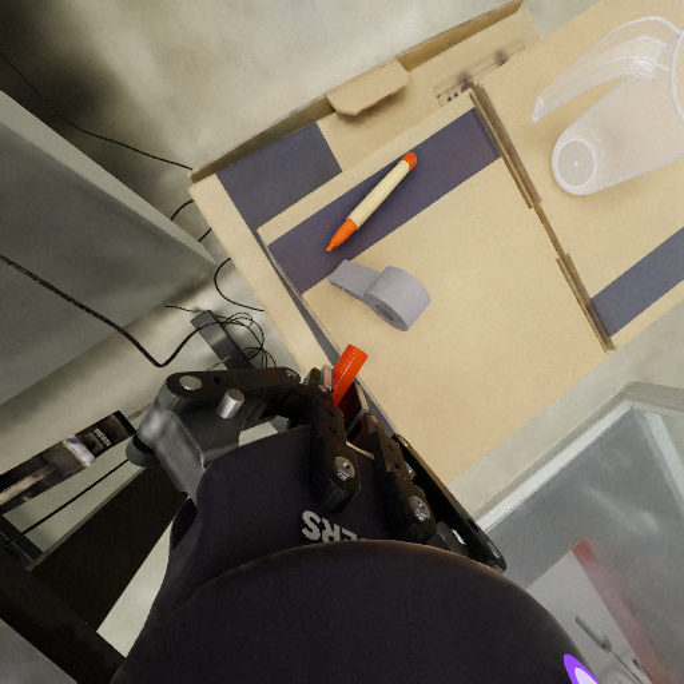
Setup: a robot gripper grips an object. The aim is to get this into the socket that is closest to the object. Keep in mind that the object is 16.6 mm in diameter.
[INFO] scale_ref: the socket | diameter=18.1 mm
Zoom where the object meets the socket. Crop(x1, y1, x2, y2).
crop(290, 290, 430, 430)
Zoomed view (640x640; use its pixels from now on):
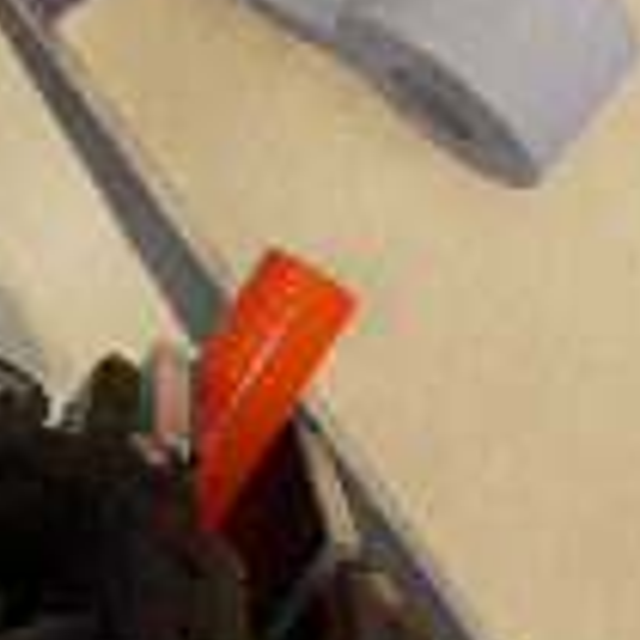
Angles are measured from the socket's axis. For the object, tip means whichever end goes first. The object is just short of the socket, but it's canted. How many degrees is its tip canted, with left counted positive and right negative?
+9°
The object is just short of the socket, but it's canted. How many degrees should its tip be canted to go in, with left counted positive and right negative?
-9°
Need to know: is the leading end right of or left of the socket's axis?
right
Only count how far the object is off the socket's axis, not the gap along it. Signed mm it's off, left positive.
-3.1 mm
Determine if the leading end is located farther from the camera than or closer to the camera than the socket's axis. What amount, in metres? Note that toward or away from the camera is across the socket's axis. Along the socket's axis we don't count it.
Hard to tell from this view: somewhere between 0.0150 m closer and 0.0010 m farther. I'd look again from closer, or from another side.
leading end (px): (313, 273)
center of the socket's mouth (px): (431, 105)
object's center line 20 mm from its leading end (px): (245, 382)
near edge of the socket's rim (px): (441, 92)
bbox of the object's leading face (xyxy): [268, 244, 359, 301]
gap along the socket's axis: 0.0328 m
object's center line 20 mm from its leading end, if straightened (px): (229, 370)
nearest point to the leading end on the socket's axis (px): (298, 261)
